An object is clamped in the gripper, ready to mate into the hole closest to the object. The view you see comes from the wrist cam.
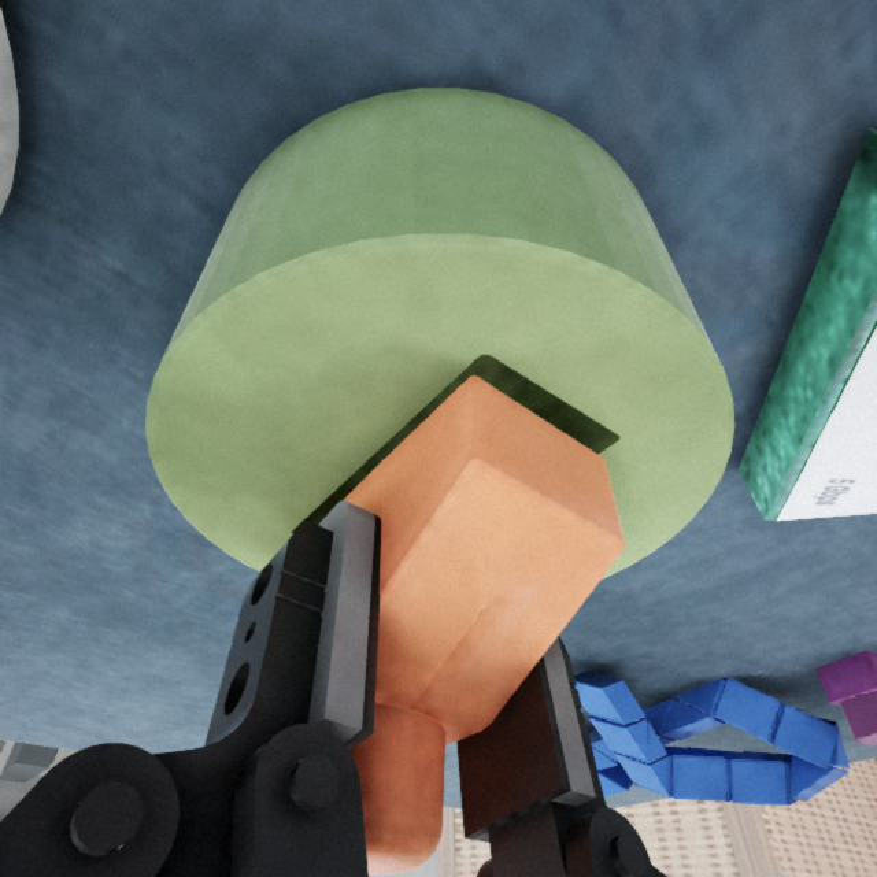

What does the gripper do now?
Swing the object's back end 3 degrees away from the viewer, pivoting on its leading end. Shift the object 1.6 mm to the right. Then guide it straight in.
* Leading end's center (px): (431,508)
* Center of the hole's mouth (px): (440,490)
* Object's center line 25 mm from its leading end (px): (426,626)
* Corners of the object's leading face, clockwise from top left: (288,550), (472,372), (608,456), (405,596)
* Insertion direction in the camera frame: [0.00, -0.75, 0.66]
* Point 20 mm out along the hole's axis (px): (440,579)
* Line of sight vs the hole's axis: 53 degrees
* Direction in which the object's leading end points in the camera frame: [0.03, -0.72, 0.70]
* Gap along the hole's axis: 4.1 mm
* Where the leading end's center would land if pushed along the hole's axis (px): (432,491)
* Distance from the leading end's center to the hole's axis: 1.7 mm
